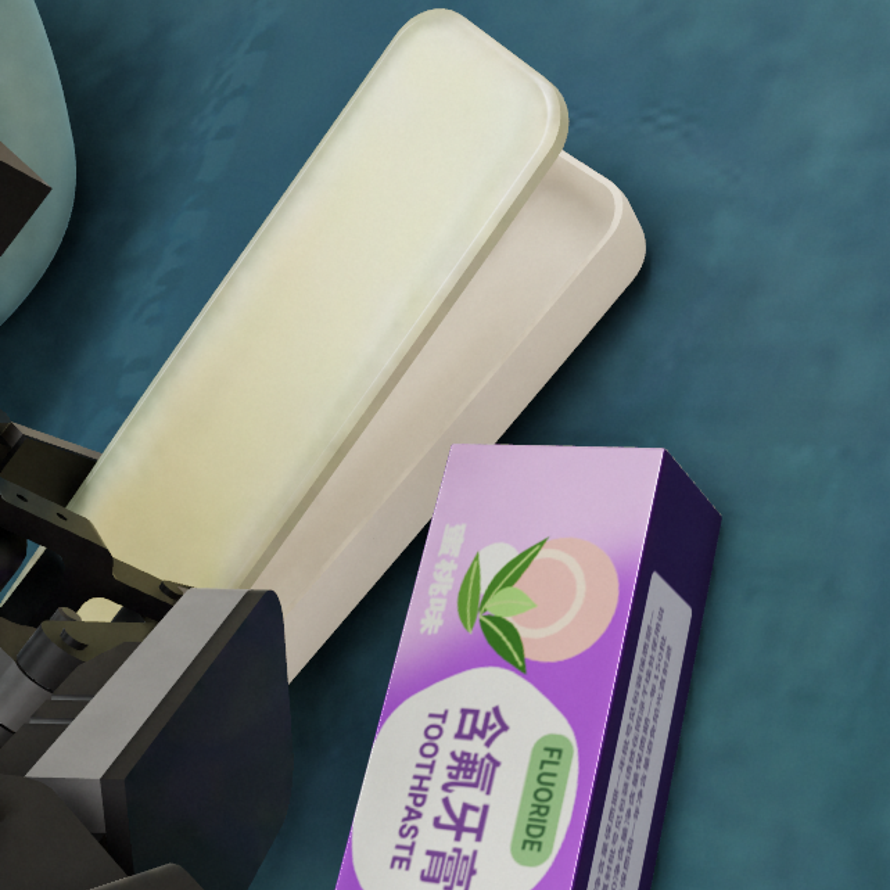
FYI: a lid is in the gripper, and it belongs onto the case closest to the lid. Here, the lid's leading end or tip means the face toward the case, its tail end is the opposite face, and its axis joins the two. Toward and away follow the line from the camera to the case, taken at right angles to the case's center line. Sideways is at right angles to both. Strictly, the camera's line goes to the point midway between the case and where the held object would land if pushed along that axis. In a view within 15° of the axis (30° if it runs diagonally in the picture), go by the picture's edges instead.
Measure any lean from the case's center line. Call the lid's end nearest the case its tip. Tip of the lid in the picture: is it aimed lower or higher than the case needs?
higher
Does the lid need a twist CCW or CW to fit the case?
It needs a 3° twist CCW.
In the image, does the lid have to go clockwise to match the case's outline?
No.
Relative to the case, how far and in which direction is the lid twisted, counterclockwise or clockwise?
It's twisted 3° clockwise.
